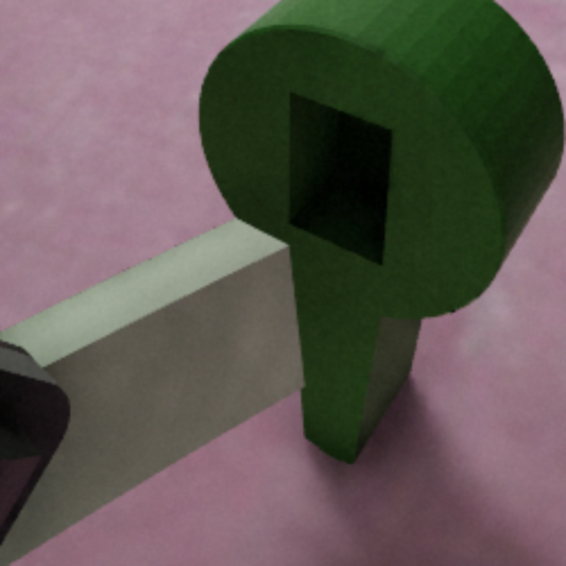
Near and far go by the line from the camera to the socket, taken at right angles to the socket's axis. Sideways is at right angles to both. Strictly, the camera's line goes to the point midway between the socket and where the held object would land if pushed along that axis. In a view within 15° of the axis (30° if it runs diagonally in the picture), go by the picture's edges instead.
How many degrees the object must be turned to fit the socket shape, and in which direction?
14° clockwise
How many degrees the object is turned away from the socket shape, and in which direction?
14° counterclockwise
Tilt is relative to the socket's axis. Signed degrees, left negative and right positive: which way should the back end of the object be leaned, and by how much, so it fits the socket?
+17°
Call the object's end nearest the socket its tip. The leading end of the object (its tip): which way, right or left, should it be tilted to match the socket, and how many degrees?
Left, 17°
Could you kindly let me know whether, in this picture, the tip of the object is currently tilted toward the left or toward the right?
The tip is tilted toward the right.
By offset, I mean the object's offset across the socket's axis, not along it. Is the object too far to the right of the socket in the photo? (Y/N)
Y
